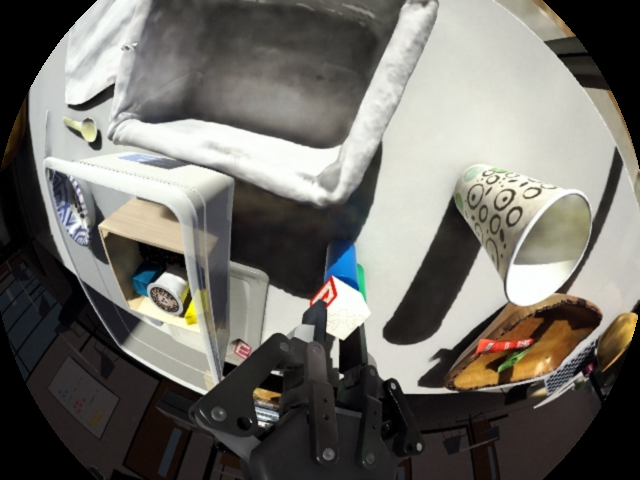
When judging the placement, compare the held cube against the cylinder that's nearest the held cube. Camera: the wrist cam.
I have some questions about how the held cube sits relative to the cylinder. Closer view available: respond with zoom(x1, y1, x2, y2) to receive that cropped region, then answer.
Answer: zoom(290, 250, 390, 350)
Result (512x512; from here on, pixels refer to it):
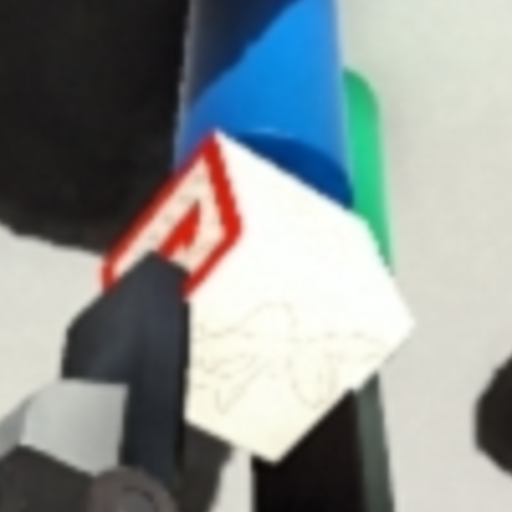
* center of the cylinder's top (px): [262, 202]
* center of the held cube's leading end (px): [233, 244]
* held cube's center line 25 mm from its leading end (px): [258, 338]
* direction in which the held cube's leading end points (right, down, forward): [-0.08, -0.30, 0.95]
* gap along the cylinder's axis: 8 mm
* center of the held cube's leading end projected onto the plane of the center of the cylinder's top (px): [235, 212]
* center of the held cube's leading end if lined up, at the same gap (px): [261, 235]

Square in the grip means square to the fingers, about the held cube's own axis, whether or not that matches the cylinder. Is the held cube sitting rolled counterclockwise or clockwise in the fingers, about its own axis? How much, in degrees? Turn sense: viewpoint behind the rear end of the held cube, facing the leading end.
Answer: counterclockwise, 0.4 degrees

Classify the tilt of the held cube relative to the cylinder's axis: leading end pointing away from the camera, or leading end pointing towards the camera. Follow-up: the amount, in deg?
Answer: away, 13.2 degrees

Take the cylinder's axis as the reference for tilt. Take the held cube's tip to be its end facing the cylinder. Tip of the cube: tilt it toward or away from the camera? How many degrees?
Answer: Toward, 13.2°

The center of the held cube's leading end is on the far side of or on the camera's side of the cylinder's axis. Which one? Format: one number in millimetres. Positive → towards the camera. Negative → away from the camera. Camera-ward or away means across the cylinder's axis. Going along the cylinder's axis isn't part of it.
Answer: -2

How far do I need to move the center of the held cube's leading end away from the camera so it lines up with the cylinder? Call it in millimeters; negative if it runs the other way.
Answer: -2

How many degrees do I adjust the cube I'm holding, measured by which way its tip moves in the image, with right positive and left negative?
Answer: 10.2°

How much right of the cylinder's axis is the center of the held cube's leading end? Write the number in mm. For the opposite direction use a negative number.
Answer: -4
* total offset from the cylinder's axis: 5 mm
